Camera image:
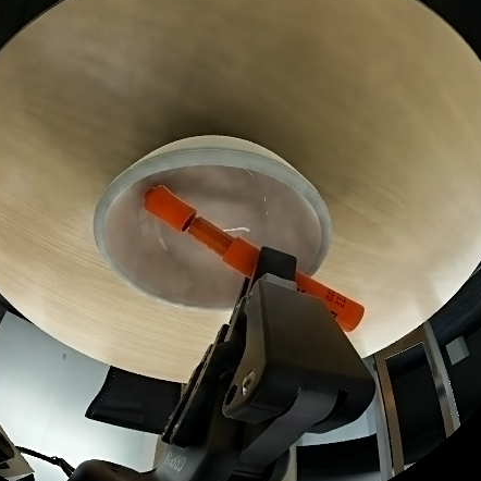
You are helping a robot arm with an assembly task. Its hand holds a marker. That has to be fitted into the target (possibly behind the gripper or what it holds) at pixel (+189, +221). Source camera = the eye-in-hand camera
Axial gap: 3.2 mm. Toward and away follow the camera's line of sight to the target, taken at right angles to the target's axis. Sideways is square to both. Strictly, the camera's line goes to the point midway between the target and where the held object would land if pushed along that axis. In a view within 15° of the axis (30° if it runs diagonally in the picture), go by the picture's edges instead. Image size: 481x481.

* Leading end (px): (194, 225)
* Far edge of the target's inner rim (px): (191, 223)
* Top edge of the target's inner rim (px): (195, 211)
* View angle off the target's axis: 78°
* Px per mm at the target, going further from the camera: 0.3
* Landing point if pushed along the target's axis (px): (190, 222)
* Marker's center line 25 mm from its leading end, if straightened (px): (228, 247)
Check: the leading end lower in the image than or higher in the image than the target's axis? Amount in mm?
0.1 mm lower
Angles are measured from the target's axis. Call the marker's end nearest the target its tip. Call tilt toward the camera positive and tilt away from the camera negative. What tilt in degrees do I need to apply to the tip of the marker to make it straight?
+7°
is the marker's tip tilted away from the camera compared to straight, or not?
yes
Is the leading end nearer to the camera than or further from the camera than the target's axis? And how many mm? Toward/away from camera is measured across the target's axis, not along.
Unclear from this view: probably between 4.0 mm nearer and 10.0 mm further. I'd look again from closer, or from another side.
